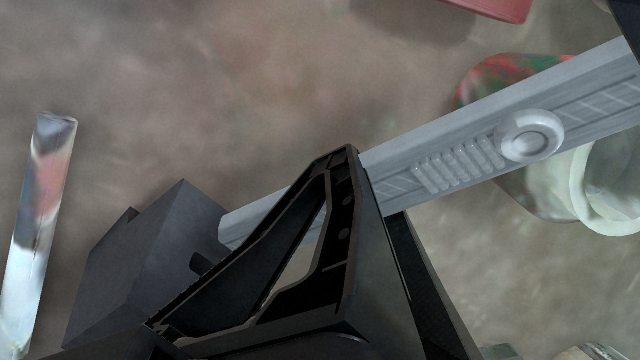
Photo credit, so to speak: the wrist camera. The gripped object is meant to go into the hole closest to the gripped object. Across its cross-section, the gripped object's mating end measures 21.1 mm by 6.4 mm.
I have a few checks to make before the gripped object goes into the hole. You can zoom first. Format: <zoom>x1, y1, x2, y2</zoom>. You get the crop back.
<zoom>130, 0, 480, 350</zoom>
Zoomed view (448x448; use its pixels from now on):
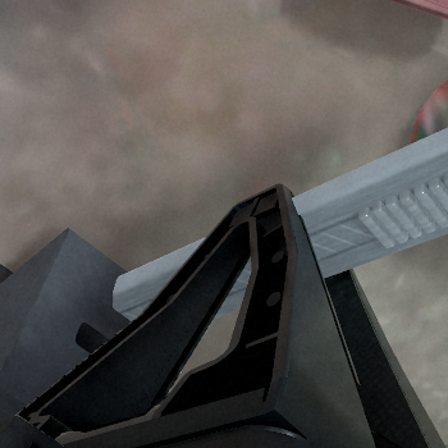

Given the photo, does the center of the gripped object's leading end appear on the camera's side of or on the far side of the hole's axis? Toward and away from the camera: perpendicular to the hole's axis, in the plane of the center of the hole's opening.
far side

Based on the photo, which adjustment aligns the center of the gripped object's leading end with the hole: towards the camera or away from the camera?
towards

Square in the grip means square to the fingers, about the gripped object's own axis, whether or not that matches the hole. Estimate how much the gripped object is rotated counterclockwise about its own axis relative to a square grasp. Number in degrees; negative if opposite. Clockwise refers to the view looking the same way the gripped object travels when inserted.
5

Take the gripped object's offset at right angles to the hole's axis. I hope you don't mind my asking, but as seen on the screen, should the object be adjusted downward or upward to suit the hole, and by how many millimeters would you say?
Downward, 6.5 mm

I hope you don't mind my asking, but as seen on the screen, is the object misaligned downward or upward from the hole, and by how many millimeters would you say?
Upward, 6.5 mm

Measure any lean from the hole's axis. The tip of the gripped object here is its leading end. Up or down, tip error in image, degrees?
Up 9°

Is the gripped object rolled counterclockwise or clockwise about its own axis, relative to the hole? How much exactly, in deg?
counterclockwise, 5°

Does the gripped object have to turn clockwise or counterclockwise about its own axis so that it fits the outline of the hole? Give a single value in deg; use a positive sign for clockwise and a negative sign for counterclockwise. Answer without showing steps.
5

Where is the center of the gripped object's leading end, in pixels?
(130, 311)

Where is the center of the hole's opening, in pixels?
(111, 354)

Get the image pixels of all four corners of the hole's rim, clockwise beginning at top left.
(82, 320), (146, 364), (140, 387), (73, 342)

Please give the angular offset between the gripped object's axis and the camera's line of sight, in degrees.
47°

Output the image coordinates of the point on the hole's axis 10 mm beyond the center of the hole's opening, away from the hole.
(136, 338)

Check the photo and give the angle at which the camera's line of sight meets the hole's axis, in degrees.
45°

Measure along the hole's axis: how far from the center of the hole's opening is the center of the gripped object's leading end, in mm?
9.2 mm

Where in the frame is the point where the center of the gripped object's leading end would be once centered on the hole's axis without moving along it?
(134, 339)

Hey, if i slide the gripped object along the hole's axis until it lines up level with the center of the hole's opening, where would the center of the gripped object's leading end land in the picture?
(109, 326)

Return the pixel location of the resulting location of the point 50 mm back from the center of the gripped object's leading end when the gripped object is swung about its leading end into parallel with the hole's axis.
(272, 216)
